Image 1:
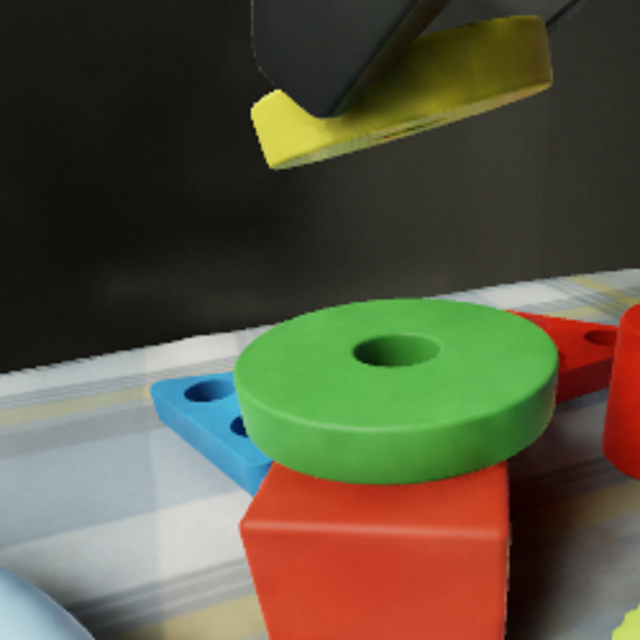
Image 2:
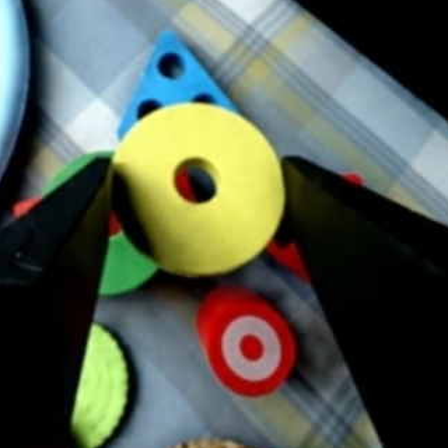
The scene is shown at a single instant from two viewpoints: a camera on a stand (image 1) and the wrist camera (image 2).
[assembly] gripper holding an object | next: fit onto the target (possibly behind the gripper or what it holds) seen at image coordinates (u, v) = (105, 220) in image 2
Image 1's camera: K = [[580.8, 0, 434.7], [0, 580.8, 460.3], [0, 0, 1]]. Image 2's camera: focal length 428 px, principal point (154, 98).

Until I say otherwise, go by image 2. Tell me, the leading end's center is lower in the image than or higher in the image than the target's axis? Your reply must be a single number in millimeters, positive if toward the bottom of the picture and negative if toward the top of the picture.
-9
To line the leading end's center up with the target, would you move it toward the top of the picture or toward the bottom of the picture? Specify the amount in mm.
down, 9 mm
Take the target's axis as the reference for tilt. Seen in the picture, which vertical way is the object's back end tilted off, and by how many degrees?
Up, 14°
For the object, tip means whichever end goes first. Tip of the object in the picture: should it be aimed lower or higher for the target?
higher
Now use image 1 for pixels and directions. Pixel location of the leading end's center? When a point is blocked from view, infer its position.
(409, 130)
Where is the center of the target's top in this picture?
(396, 347)
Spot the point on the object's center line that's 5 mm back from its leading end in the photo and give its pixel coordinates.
(400, 92)
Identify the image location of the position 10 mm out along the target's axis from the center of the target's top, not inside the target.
(391, 274)
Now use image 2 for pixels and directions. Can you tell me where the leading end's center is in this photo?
(194, 188)
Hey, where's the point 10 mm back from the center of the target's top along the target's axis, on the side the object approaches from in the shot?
(103, 220)
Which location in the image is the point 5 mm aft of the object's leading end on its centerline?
(196, 183)
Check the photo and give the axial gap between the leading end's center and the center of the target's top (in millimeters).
24 mm
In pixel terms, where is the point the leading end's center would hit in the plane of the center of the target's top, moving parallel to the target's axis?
(185, 192)
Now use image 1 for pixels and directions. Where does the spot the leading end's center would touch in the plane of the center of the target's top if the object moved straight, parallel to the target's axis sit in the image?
(416, 288)
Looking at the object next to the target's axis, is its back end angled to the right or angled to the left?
left
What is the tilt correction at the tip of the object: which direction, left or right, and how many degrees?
Left, 13°
